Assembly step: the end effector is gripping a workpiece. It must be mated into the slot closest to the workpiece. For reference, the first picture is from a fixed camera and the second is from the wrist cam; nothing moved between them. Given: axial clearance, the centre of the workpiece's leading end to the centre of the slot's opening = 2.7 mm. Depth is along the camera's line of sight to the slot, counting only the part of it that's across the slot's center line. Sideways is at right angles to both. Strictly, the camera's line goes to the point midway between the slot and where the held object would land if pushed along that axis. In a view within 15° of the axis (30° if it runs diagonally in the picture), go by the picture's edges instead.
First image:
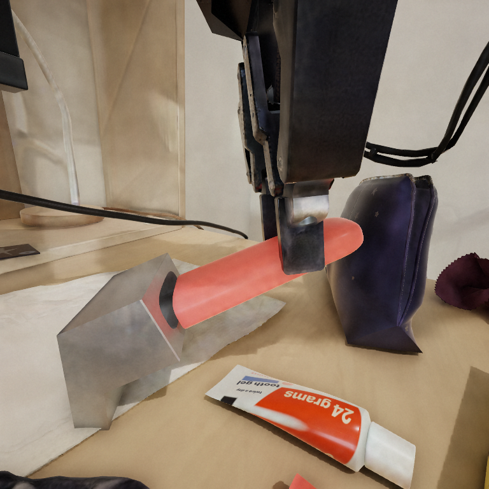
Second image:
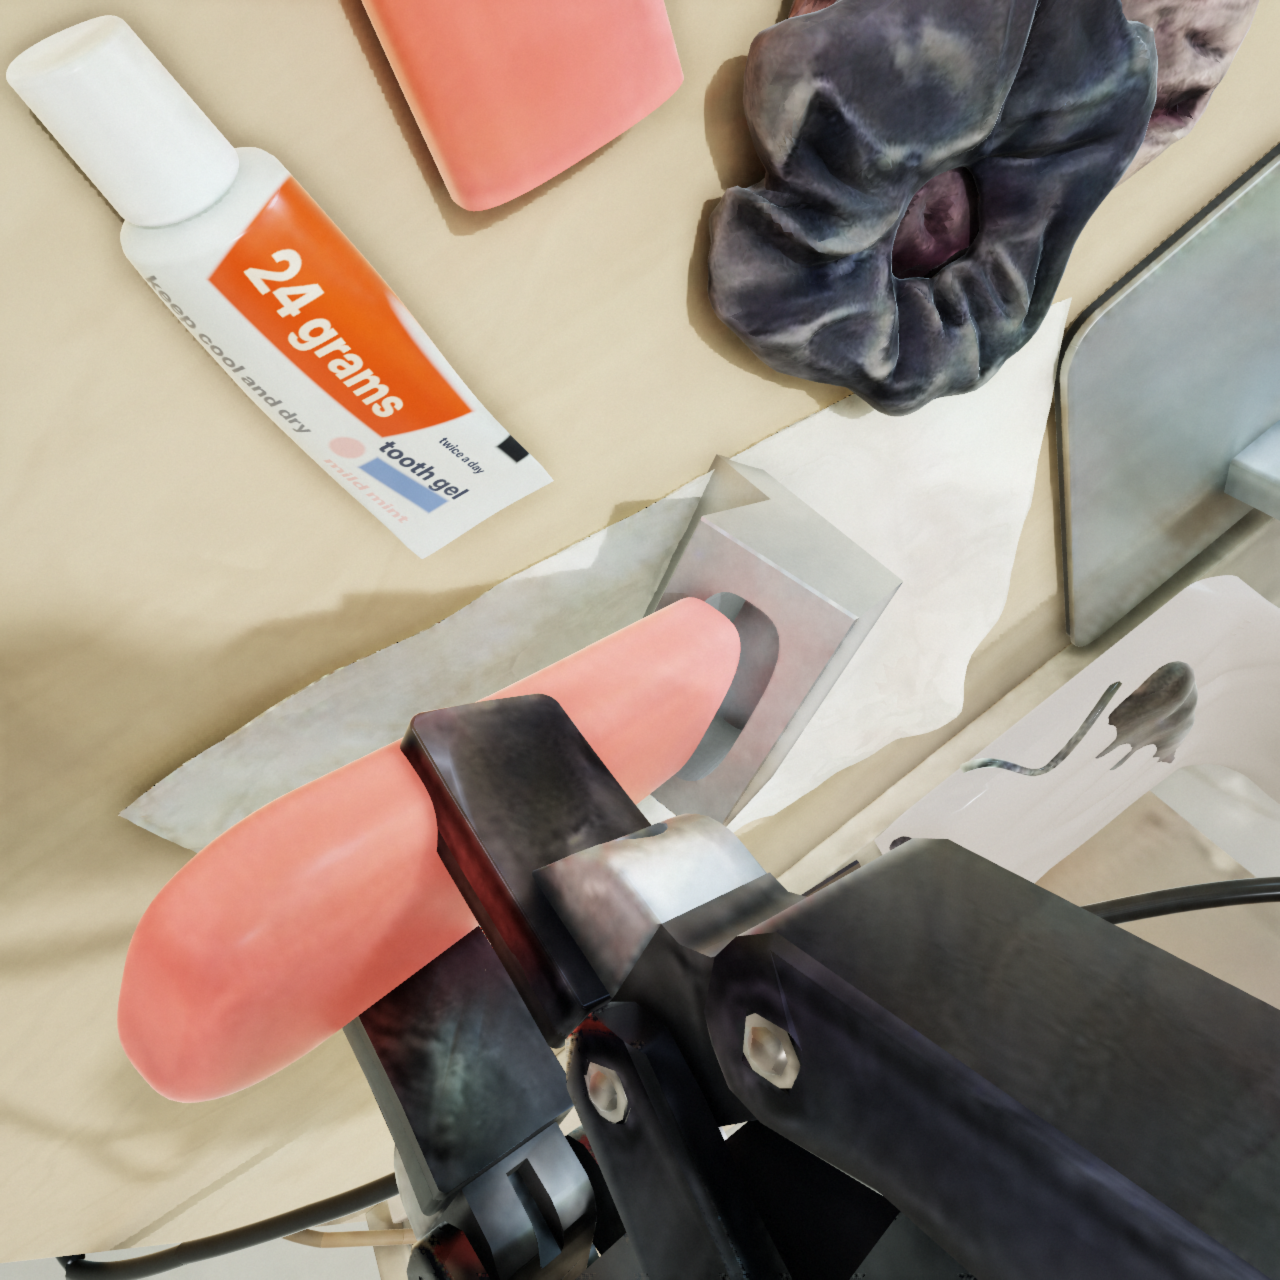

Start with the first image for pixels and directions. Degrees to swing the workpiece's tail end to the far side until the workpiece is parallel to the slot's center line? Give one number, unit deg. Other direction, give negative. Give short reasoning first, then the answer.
If it were straight, the workpiece would be seen about 71° from end-on
It's seen about 72° from end-on
Its tail end leans 72 - 71 = 1° to the far side, so its leading end points to the near side
So: -1

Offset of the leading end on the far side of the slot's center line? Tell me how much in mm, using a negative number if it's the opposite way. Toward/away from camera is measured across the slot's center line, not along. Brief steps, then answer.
The first image: leading end at (181, 299), slot at (172, 296)
The second image: leading end at (675, 692), slot at (707, 691)
Let g be the gap along the axis, d the offset away from the first image's camera, and s the offset downward in the first image
s ≈ 3.4 mm
In the first image it looks 4.2 mm out along the axis: 0.94 g + 0.35 d = 4.2
In the second image it looks 5.5 mm out along the axis: 0.51 g + 0.86 d - 0.02 s = 5.5
Solving: g = 2.6 mm, d = 4.9 mm
So: 4.9

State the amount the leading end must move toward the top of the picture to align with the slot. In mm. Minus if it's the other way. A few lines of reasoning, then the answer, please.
Leading end at (181, 299), slot at (172, 296)
Gap along the axis ≈ 2.7 mm
Pushed straight in, it lands at (177, 300)
Its miss has a component of 6.0 px toward the bottom of the picture
Scale that way ≈ 1.77 px/mm
Offset = 6.0 / 1.77 = 3.4 mm
So: 3.4
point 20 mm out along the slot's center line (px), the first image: (205, 282)
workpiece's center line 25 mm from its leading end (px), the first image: (221, 281)
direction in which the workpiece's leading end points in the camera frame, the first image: [-0.92, 0.40, 0.01]
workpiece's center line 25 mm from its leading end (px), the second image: (612, 733)
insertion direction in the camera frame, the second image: [0.49, -0.23, 0.84]
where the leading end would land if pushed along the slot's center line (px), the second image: (681, 689)

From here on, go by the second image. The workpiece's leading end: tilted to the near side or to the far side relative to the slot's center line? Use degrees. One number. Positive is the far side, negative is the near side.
0

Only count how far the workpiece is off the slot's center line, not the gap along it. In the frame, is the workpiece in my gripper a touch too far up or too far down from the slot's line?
up

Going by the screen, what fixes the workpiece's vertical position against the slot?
Bring it lower
